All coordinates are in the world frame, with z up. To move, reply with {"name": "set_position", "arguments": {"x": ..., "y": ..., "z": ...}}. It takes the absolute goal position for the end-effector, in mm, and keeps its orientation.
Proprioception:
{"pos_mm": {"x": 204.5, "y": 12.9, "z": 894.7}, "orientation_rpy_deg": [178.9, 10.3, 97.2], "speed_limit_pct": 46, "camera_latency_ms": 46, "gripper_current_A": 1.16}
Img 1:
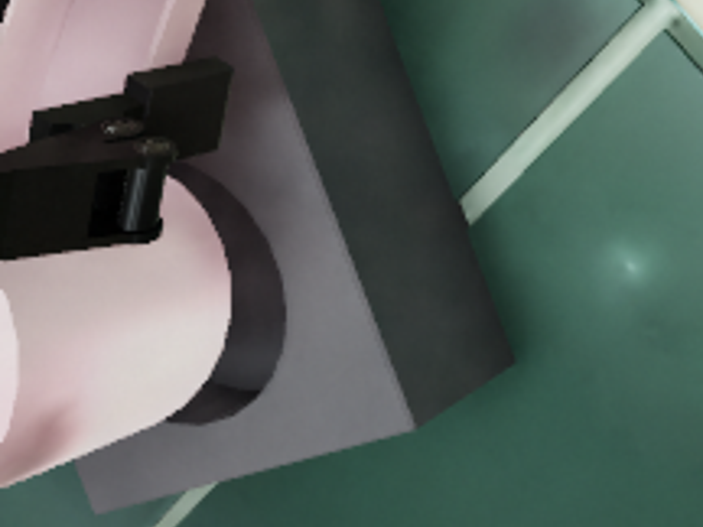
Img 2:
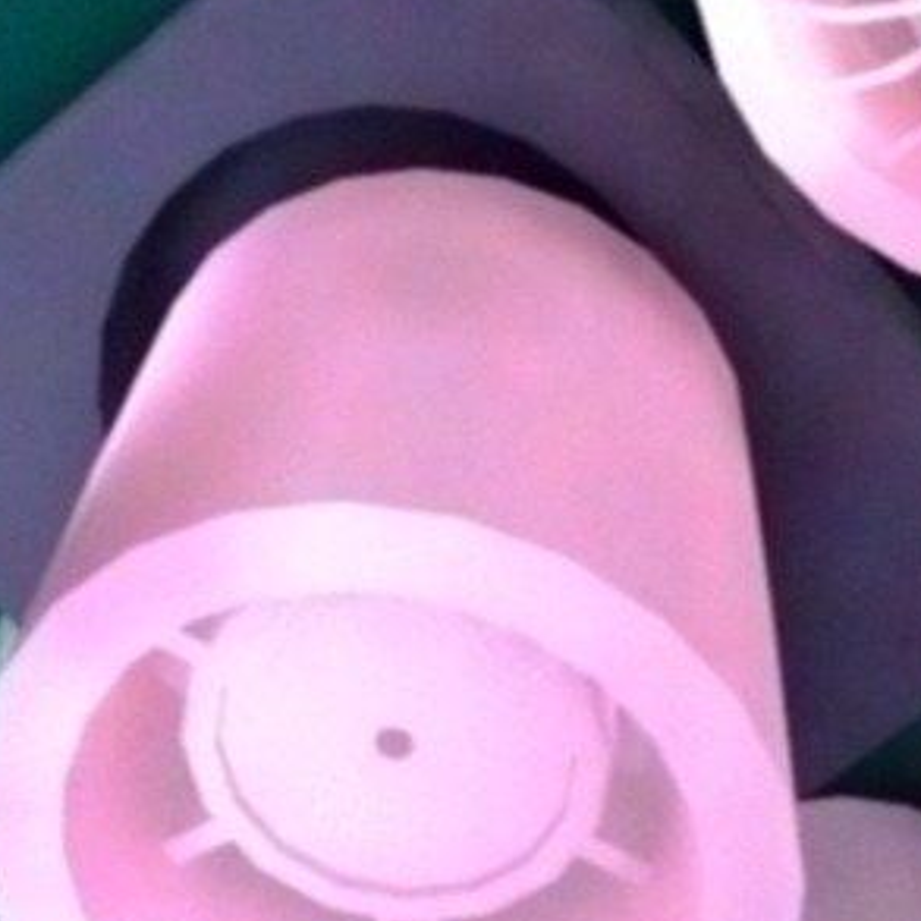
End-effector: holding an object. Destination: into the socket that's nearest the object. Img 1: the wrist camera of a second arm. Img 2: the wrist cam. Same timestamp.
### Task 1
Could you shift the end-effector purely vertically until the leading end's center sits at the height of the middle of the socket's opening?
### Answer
{"name": "set_position", "arguments": {"x": 204.5, "y": 12.9, "z": 886.3}}
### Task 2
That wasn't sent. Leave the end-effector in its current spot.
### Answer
{"name": "set_position", "arguments": {"x": 204.5, "y": 12.9, "z": 894.7}}
